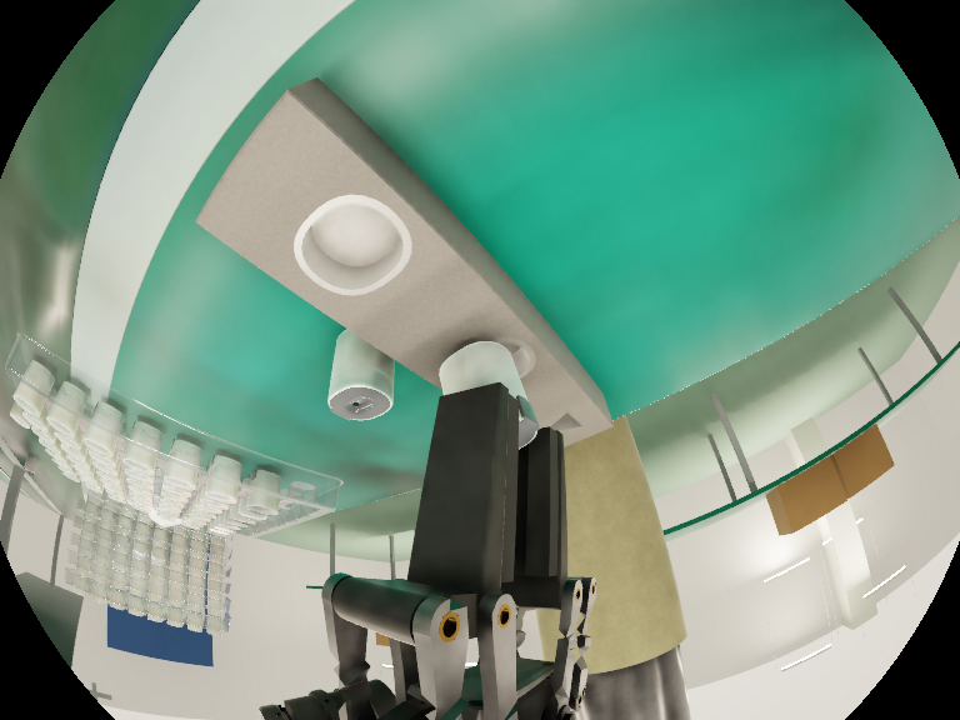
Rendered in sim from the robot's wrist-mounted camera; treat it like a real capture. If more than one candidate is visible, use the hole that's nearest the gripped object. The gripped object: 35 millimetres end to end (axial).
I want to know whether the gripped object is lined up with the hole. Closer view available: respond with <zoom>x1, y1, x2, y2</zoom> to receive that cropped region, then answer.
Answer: <zoom>380, 270, 590, 480</zoom>
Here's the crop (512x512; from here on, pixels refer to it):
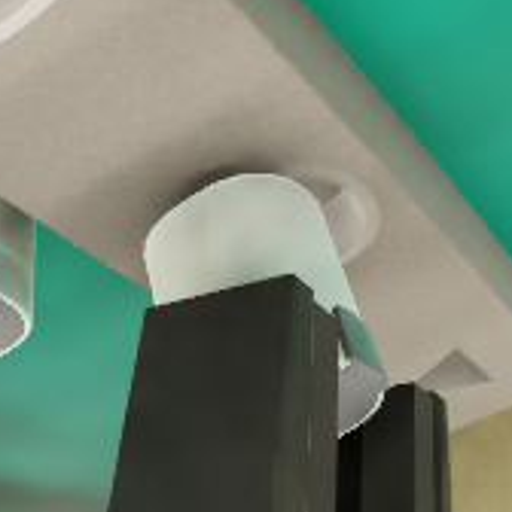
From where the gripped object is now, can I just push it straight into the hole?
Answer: No. Swing the gripped object's back end 6° left and 3° farther from the camera, pivoting on its leading end. Move the gripped object 0.0072 m right and 0.0067 m farther from the camera. Then slide it straight in.
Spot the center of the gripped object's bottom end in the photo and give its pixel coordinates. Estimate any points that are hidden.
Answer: (234, 238)
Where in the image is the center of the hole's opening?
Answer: (277, 234)
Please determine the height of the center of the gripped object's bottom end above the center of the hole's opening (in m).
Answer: 0.0045 m
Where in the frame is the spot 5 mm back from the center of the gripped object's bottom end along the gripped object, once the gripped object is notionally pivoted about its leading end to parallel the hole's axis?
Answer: (238, 263)
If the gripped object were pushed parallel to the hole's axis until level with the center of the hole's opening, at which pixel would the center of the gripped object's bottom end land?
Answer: (231, 217)
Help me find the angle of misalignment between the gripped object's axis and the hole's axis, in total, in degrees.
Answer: 7°
